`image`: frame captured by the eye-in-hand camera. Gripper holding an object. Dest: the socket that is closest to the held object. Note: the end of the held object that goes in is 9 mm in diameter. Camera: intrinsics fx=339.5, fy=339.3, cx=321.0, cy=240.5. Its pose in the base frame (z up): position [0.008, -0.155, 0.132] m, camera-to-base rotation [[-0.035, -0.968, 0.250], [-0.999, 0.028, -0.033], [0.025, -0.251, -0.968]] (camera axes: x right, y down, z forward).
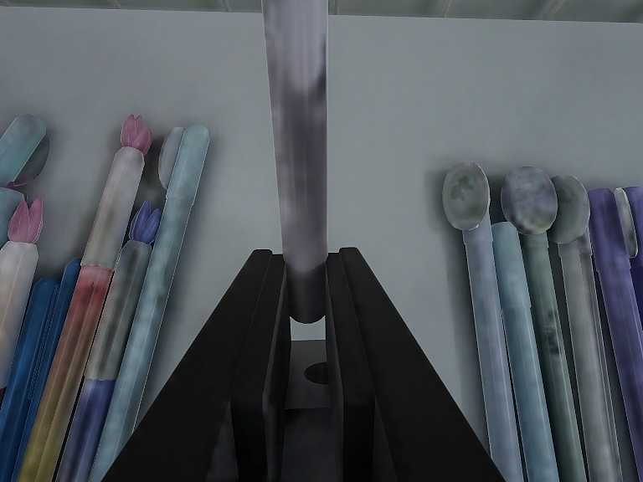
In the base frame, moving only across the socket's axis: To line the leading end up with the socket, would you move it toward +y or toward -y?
-y
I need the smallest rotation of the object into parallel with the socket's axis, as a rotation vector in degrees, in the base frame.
[0, 25, 0]
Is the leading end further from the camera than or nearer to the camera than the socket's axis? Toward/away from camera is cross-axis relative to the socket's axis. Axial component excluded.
further
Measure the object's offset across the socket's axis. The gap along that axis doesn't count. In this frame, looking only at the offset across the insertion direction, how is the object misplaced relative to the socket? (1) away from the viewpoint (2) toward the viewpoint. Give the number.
1
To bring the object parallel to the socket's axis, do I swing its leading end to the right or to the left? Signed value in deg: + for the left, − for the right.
0.0
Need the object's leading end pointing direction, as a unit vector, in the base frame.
[-0.73, -0.01, -0.68]
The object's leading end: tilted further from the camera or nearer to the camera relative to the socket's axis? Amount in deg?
further, 24.8°
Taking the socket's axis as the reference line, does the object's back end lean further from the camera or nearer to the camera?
nearer
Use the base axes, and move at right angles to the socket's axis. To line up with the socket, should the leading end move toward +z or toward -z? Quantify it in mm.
+z, 7.0 mm
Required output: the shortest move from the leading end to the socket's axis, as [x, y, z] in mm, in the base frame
[-2.3, -4.0, 7.0]
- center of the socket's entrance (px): (329, 372)
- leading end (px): (307, 312)
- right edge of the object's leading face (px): (327, 312)
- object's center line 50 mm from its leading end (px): (296, 54)
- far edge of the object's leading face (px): (307, 300)
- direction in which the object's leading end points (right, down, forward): [0.01, 0.88, 0.48]
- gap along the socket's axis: 10.3 mm
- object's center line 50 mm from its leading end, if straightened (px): (301, 79)
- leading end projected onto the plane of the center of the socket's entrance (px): (309, 358)
